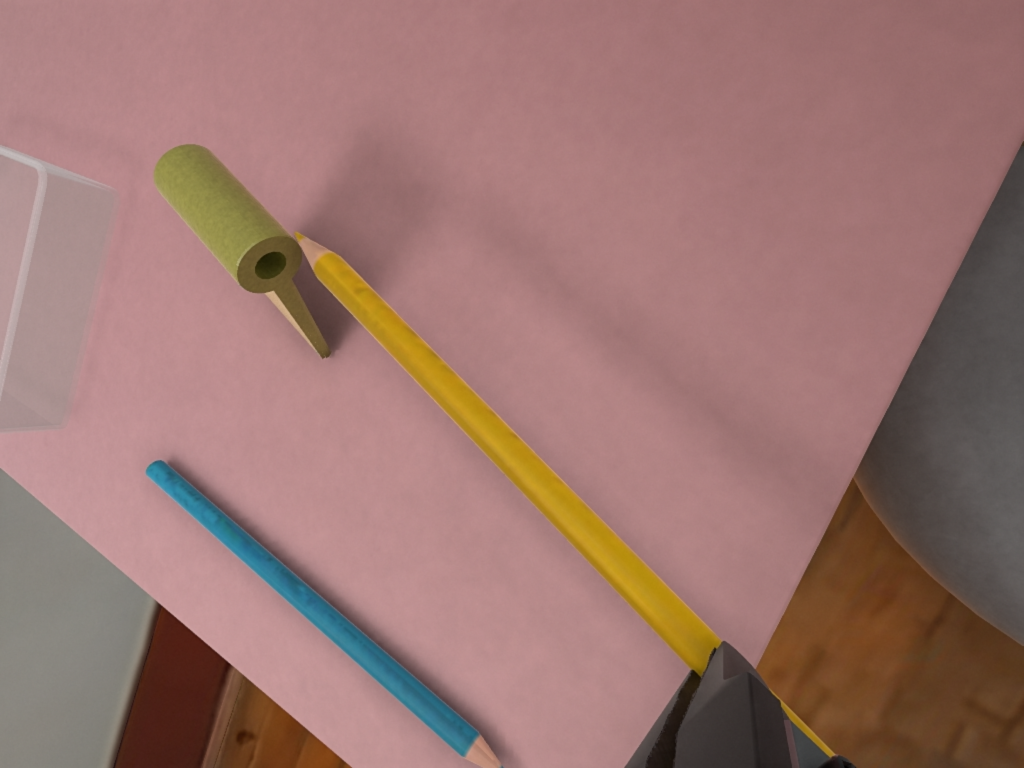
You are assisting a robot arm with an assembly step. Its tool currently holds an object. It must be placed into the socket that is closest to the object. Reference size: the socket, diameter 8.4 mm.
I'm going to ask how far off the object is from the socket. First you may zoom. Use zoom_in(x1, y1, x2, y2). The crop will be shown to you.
zoom_in(230, 170, 400, 340)
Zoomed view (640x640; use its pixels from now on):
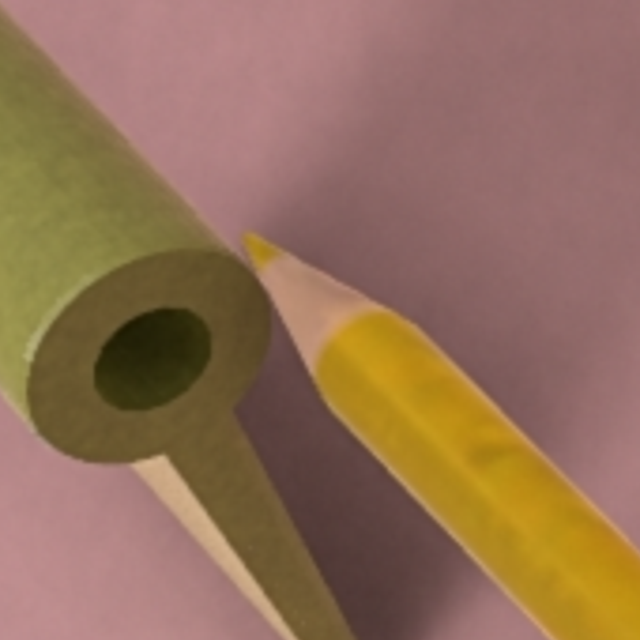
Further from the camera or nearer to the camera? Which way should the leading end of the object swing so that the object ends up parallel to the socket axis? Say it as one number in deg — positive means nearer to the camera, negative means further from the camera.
0.6
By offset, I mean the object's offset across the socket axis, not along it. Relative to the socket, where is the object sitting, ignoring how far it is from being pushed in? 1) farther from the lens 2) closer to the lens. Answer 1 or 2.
2
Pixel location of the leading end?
x=246, y=236
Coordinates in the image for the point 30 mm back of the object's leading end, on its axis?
x=527, y=525
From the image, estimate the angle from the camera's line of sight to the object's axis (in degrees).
47.6°
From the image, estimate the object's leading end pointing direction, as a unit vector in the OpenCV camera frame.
[-0.68, -0.66, 0.31]
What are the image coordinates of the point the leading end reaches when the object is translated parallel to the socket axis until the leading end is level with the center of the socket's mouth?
x=243, y=233
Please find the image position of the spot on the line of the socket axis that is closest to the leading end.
x=156, y=362
